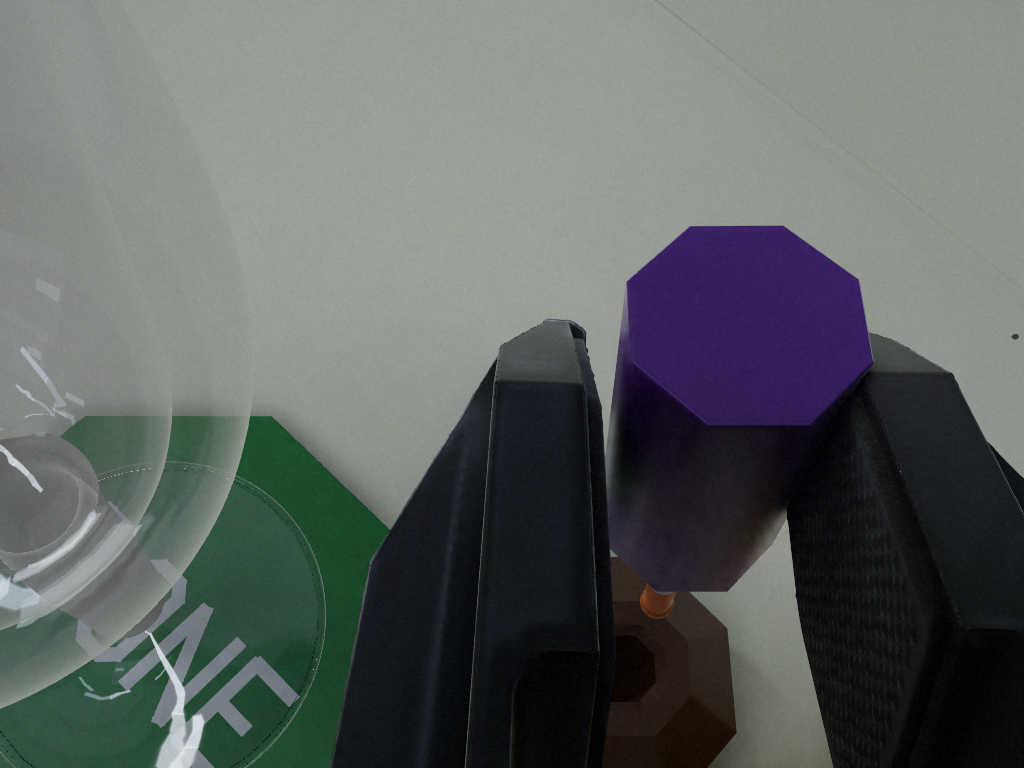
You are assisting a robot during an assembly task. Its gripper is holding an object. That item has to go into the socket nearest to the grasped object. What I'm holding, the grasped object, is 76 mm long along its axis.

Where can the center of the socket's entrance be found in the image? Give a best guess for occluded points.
[624, 666]
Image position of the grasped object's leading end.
[655, 606]
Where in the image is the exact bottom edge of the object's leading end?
[656, 621]
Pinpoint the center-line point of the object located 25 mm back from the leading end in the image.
[674, 546]
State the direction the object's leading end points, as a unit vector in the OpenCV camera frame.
[0.03, 0.47, 0.88]
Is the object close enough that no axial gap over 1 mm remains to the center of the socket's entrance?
No
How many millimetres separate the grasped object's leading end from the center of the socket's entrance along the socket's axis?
32 mm
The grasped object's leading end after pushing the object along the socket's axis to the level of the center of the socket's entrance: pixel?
[611, 648]
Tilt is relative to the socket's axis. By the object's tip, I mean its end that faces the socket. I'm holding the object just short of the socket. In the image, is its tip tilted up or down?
Down
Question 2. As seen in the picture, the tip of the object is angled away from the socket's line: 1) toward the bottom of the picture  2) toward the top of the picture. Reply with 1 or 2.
1
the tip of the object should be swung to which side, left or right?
left
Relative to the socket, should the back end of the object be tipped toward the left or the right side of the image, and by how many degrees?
Toward the right side, 8 degrees
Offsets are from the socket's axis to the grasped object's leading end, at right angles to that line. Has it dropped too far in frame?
No
